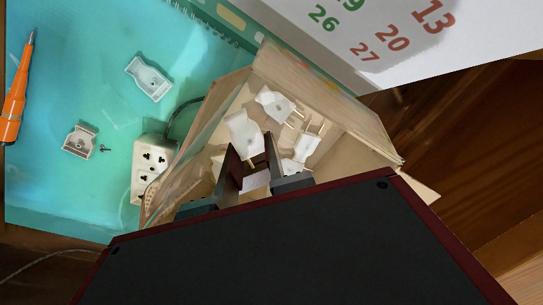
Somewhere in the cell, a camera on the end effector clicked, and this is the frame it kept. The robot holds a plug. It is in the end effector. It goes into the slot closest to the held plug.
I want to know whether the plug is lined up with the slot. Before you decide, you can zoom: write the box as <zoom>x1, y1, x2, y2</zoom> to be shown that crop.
<zoom>210, 90, 330, 210</zoom>
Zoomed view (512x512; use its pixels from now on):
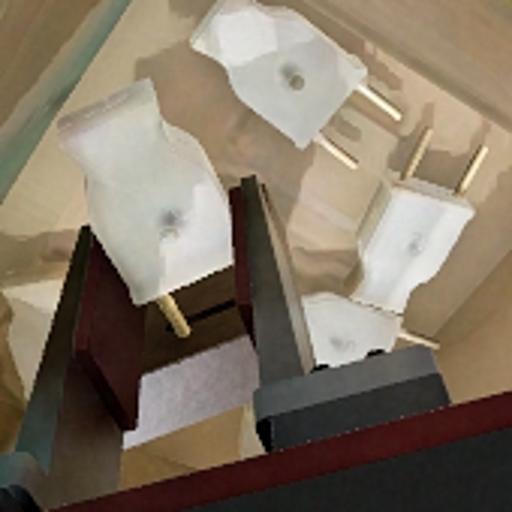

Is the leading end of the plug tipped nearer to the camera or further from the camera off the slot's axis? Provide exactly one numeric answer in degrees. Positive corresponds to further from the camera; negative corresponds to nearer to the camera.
+9

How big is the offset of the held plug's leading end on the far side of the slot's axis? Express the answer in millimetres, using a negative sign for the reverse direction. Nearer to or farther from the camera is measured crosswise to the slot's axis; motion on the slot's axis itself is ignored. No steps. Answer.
-6.9

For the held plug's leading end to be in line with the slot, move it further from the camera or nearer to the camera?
Further

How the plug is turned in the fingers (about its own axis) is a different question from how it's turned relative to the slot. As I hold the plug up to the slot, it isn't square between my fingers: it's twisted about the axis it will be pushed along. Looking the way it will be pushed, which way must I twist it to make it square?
Clockwise

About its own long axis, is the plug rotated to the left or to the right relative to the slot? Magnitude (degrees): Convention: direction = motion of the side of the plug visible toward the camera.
5 deg right

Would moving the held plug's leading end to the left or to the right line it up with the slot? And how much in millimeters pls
2.3 mm left

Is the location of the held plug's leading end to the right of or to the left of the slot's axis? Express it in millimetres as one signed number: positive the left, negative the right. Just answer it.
-2.3
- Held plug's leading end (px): (221, 316)
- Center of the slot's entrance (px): (208, 312)
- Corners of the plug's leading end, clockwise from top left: (178, 331), (263, 293), (265, 301), (179, 340)
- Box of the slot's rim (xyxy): [165, 291, 252, 333]
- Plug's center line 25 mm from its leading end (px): (177, 241)
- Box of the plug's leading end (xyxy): [178, 293, 265, 340]
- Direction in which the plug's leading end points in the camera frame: [0.35, 0.70, 0.62]
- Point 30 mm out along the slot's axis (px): (155, 212)
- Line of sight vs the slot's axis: 60 deg
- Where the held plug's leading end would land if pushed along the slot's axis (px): (223, 321)
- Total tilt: 10 deg
